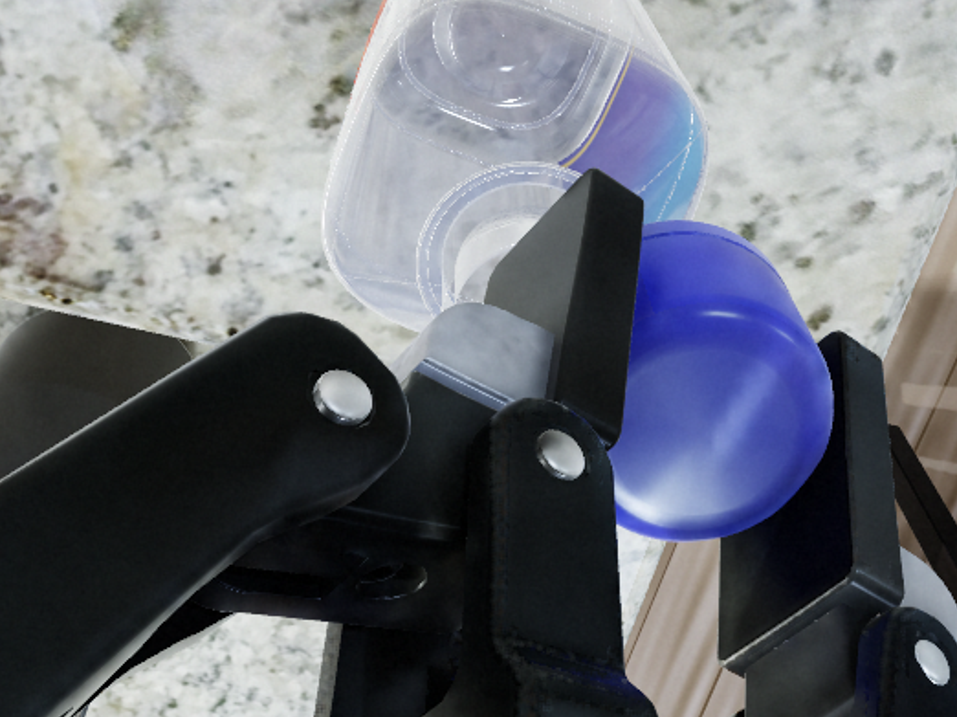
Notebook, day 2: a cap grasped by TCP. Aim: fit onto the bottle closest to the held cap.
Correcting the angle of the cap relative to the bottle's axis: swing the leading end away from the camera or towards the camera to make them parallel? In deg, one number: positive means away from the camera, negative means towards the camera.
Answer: 0
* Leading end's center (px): x=670, y=335
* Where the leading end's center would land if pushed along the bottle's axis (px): x=644, y=256
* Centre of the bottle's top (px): x=533, y=318
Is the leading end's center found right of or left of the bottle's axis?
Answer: Right
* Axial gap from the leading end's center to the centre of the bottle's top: 24.8 mm
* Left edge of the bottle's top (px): x=442, y=338
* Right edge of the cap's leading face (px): x=790, y=307
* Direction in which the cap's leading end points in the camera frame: [-0.21, -0.35, 0.91]
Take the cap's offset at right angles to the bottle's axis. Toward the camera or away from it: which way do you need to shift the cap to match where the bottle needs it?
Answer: Away
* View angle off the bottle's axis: 26 degrees
